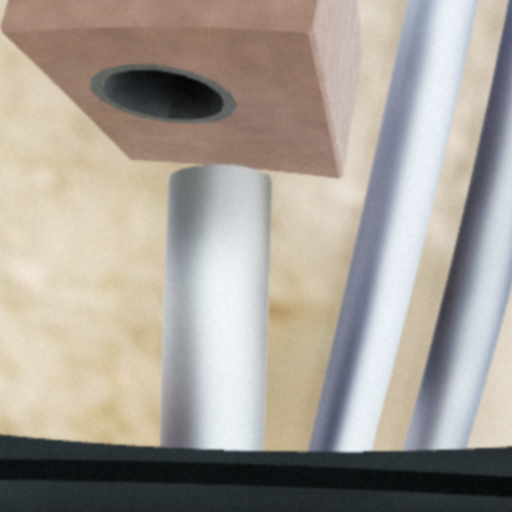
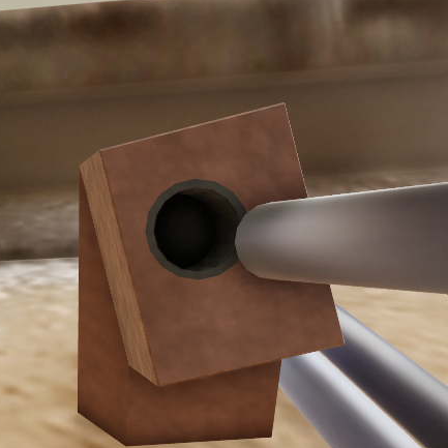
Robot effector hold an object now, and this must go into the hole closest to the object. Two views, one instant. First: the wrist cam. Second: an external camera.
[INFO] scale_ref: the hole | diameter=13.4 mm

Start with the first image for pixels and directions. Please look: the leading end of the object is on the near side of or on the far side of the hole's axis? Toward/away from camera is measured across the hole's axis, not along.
far side
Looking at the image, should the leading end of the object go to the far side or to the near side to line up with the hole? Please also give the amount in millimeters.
1.4 mm to the near side
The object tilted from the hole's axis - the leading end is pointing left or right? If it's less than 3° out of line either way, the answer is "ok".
left
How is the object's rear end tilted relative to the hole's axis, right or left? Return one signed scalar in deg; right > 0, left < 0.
+8
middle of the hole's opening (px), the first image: x=162, y=96
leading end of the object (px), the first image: x=220, y=179
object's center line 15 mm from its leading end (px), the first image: x=215, y=310
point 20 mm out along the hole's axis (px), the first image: x=128, y=264
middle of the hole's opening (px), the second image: x=197, y=229
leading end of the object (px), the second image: x=272, y=240
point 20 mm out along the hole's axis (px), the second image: x=250, y=224
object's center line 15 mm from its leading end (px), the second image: x=345, y=239
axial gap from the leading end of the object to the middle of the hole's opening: 8.4 mm
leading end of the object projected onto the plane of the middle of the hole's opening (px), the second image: x=247, y=241
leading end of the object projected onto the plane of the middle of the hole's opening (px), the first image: x=233, y=113
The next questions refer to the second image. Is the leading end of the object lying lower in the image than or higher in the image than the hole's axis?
lower
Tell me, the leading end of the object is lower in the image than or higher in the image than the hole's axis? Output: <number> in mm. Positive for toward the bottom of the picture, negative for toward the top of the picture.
+2.5
